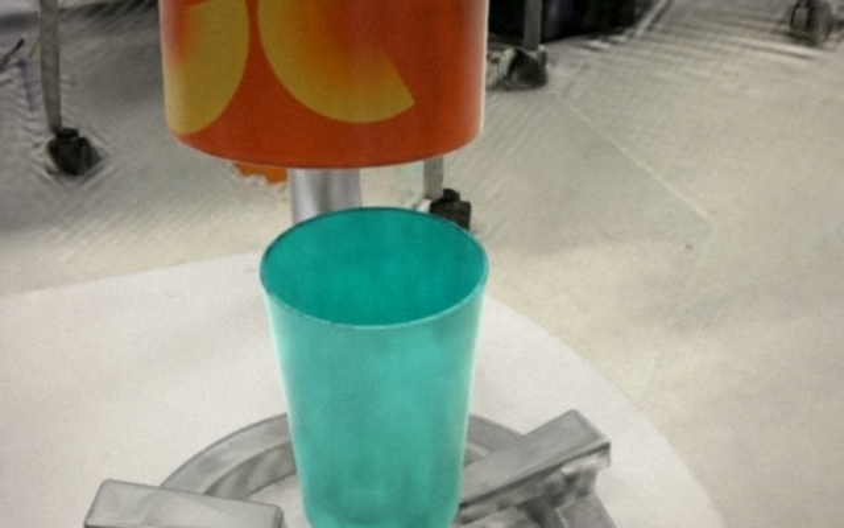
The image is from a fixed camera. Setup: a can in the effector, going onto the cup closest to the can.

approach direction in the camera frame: [0.00, 0.85, 0.53]
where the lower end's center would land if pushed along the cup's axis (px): [331, 235]
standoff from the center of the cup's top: 27 mm
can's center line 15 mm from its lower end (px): [326, 53]
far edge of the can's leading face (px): [326, 89]

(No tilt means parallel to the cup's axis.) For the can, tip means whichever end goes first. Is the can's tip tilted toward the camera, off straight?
Yes.
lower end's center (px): [326, 125]
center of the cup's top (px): [374, 261]

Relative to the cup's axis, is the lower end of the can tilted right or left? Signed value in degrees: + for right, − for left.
-2

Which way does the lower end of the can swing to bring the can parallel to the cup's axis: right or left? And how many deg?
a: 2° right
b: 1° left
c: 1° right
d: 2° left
a

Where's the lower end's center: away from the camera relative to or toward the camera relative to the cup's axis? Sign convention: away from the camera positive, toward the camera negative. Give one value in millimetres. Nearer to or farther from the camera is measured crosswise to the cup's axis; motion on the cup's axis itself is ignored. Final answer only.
11

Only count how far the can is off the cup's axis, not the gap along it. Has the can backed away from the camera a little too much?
Yes
